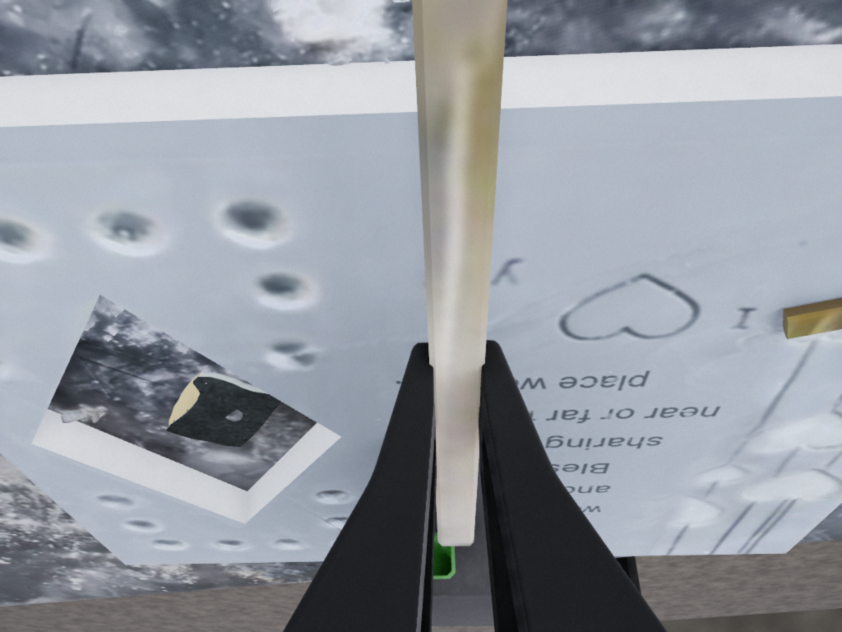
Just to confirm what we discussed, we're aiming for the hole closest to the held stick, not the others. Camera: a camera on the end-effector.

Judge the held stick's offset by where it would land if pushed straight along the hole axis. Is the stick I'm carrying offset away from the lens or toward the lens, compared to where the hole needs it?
It's offset away from the lens.
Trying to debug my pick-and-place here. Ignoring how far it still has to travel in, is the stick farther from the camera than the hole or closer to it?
Farther
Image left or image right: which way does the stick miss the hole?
Image right
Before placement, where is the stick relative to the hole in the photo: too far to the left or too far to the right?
It's too far to the right.
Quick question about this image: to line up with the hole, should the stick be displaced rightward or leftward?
It should be displaced leftward.
